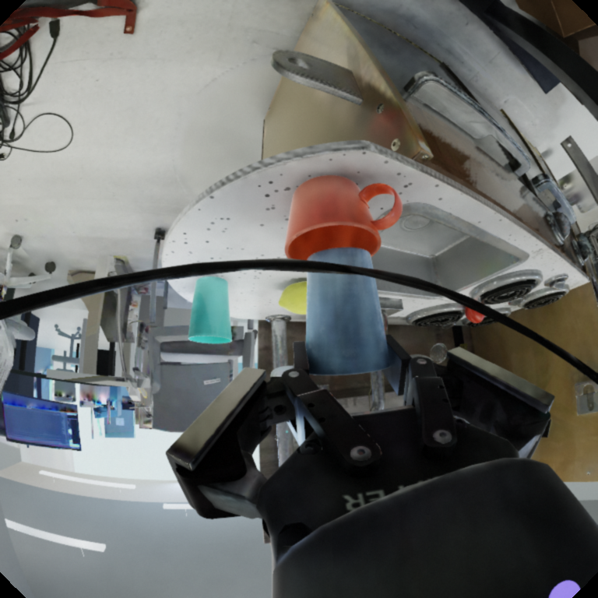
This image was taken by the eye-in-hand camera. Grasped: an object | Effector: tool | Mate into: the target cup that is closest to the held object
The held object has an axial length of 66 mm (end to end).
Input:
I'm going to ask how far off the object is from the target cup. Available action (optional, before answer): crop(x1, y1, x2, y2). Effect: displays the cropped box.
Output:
crop(210, 230, 420, 440)
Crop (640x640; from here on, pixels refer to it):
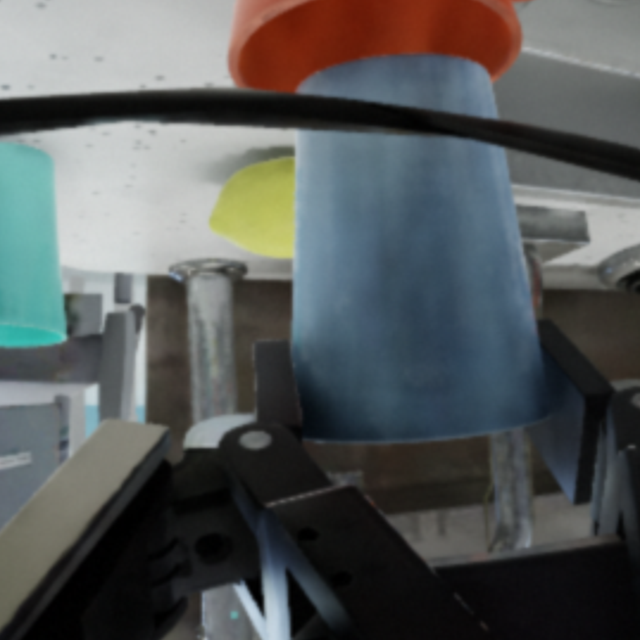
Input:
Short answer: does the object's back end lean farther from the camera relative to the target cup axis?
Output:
yes
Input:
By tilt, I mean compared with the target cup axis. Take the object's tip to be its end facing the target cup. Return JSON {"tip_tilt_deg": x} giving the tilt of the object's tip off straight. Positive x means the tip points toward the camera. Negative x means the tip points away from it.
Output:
{"tip_tilt_deg": 10}
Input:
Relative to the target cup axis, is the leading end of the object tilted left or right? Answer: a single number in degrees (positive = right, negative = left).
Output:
+1
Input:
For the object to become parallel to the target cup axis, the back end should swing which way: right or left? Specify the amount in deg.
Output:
1° right
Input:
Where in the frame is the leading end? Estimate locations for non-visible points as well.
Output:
(392, 82)
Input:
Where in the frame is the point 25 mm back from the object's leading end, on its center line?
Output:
(404, 209)
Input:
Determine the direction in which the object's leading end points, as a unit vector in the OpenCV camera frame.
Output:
[-0.06, -0.99, 0.14]
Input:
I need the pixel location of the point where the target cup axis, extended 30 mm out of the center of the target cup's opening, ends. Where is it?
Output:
(392, 205)
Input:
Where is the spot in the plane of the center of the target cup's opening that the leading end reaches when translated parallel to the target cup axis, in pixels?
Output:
(389, 60)
